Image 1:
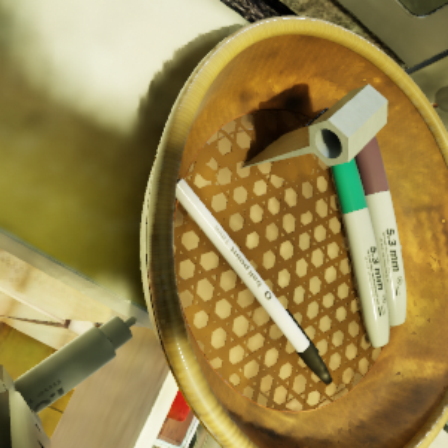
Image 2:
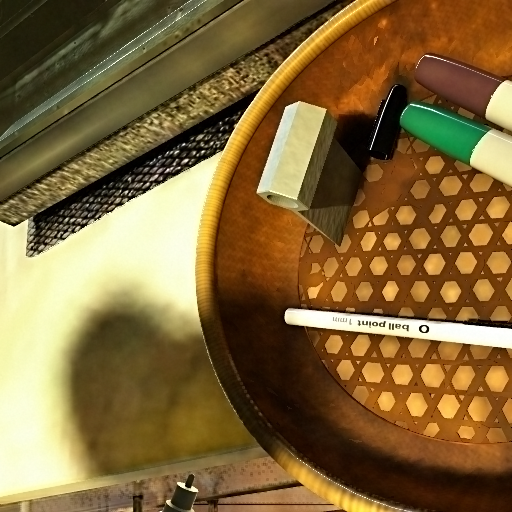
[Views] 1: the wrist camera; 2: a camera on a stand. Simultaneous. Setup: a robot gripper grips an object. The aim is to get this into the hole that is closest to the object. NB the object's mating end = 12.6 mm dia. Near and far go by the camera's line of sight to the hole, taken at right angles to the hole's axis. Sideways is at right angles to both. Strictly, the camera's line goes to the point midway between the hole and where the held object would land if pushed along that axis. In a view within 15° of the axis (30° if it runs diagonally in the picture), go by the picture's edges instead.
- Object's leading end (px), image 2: [192, 474]
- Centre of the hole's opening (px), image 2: [282, 201]
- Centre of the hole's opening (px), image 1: [328, 143]
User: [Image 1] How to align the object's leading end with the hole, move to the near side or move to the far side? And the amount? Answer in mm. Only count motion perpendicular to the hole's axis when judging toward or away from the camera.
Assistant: Far side, 1.9 mm
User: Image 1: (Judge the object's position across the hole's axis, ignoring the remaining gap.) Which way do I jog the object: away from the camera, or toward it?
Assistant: away
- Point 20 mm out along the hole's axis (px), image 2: [268, 244]
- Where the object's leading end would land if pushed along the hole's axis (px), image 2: [284, 199]
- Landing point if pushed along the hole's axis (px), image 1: [335, 147]
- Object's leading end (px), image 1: [135, 318]
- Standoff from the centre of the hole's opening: 120.3 mm
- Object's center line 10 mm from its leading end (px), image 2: [183, 498]
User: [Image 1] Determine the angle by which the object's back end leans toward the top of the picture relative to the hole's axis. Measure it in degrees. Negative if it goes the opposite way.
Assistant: 1
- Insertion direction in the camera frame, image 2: [0.32, -0.94, 0.14]
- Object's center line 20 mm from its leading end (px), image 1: [86, 353]
